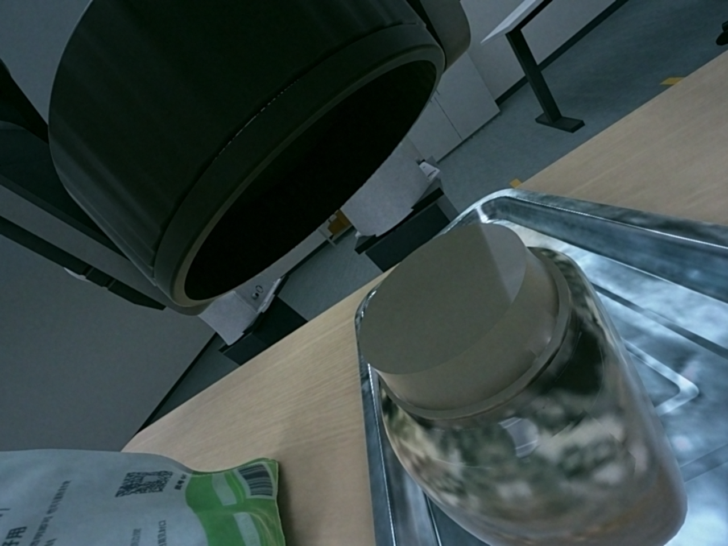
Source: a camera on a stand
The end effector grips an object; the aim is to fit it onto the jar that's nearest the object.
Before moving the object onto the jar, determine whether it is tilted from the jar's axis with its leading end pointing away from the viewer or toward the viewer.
toward
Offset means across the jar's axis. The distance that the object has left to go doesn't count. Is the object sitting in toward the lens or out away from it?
in
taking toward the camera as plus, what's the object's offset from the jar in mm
+11.5 mm
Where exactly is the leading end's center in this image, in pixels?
(320, 200)
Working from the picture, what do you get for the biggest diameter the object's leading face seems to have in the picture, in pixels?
368 px
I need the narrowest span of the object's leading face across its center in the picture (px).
90 px
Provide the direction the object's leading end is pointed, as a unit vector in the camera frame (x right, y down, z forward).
[0.67, 0.73, 0.10]
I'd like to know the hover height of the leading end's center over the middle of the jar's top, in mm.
39.9 mm
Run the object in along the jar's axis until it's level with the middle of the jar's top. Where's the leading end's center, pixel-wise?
(431, 316)
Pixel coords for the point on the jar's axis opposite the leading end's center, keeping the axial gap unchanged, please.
(332, 184)
